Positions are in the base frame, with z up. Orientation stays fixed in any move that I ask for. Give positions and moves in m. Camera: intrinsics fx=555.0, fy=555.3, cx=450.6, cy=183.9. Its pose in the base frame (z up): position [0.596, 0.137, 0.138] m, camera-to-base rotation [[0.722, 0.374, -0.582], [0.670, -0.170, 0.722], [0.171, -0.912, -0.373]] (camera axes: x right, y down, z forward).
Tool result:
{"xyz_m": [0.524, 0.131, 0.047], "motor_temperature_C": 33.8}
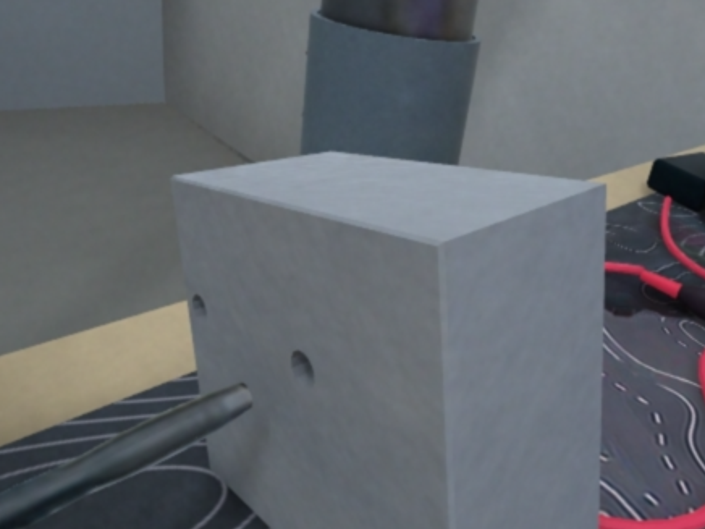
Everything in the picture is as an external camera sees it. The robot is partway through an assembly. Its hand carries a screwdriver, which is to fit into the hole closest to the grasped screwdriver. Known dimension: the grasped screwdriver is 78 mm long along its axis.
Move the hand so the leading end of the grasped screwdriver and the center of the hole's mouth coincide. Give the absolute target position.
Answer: [0.527, 0.141, 0.050]

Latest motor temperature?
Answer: 33.8 C
